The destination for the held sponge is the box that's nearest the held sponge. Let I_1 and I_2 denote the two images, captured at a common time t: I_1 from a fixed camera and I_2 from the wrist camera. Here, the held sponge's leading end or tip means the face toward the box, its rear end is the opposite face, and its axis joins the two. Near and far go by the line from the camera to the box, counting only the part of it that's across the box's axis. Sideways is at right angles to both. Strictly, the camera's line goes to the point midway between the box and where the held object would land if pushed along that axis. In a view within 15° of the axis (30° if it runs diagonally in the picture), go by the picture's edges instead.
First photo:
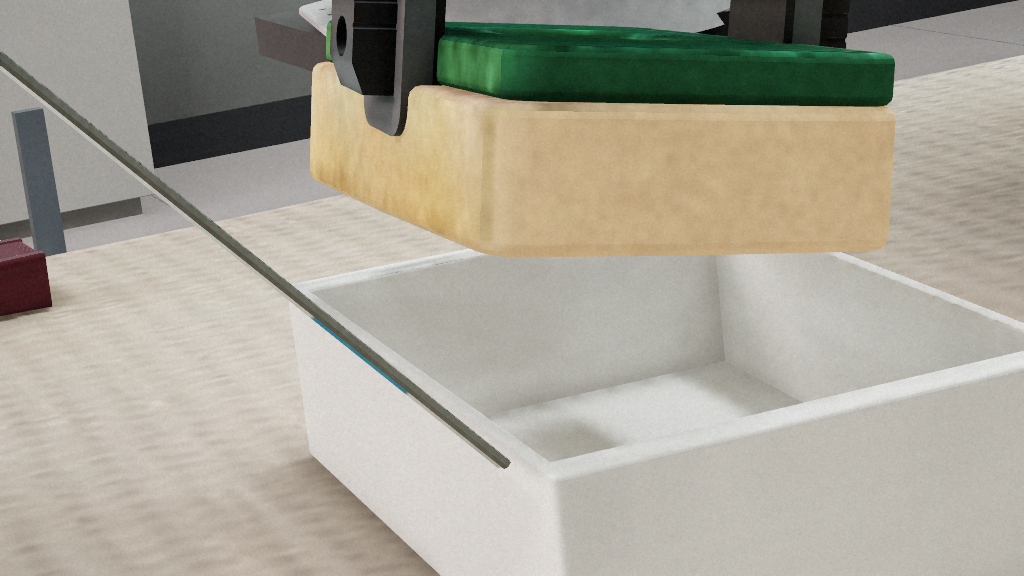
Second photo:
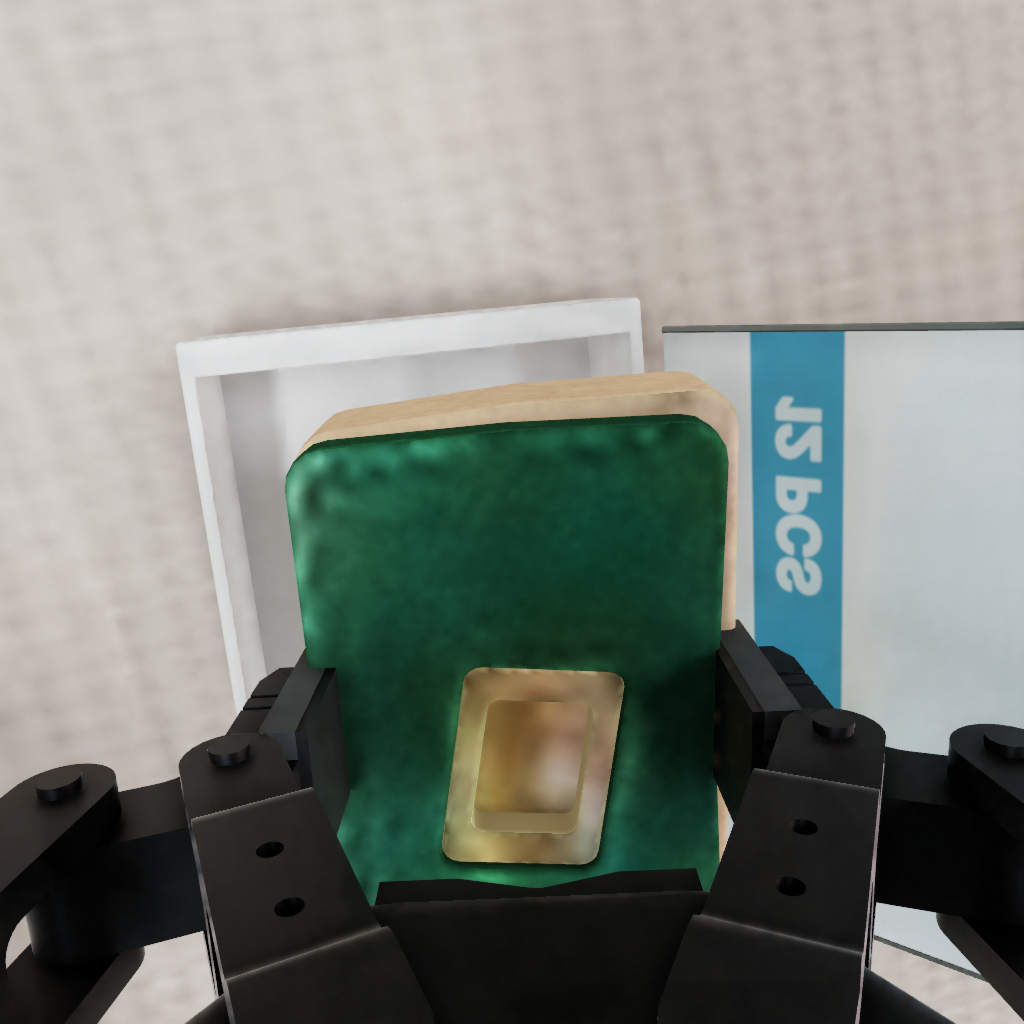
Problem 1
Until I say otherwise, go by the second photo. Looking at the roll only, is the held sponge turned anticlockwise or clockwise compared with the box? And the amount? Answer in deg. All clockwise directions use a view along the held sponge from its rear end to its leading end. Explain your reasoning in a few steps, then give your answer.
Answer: Across its leading end, its midline runs from (337, 688) to (707, 667)
Matched to the box, that would run from (337, 690) to (707, 665)
So it's rolled about 1° clockwise
So: 1° clockwise
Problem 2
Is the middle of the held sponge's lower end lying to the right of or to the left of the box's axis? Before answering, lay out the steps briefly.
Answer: Leading end at (521, 677), box at (453, 650)
Gap along the axis ≈ 19.8 mm
Pushed straight in, it lands at (503, 640)
Its miss has a component of 49.9 px to the right
Scale that way ≈ 4.77 px/mm
Offset = 49.9 / 4.77 = 10.5 mm
So: right
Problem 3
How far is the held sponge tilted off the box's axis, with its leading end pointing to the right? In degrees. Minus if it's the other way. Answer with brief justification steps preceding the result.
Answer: Leading end at (521, 677)
30 mm back along its center line: (525, 766)
If it were straight, that would be at (558, 752)
The difference has a component of 35.3 px to the left
At about 6.32 px/mm, that's 35.3 / 6.32 = 5.6 mm
Its rear end leans asin(5.6 / 30) = 11° that way, so its leading end points to the right
So: +11
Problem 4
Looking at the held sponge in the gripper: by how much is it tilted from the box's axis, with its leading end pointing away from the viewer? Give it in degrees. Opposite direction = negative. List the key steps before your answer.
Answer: Leading end at (521, 677)
30 mm back along its center line: (525, 766)
If it were straight, that would be at (558, 752)
The difference has a component of 1.3 px away from the viewer
At about 5.62 px/mm, that's 1.3 / 5.62 = 0.2 mm
Its rear end leans asin(0.2 / 30) = 0° that way
So: 0
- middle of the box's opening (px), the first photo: (641, 311)
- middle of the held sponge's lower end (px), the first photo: (574, 212)
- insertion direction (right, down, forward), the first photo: [0.11, 0.96, 0.26]
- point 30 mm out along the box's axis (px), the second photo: (474, 712)
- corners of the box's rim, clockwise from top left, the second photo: (195, 375), (637, 336), (660, 870), (284, 940)
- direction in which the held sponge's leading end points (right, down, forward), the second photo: [-0.01, -0.29, 0.96]
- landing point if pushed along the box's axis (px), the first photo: (586, 323)
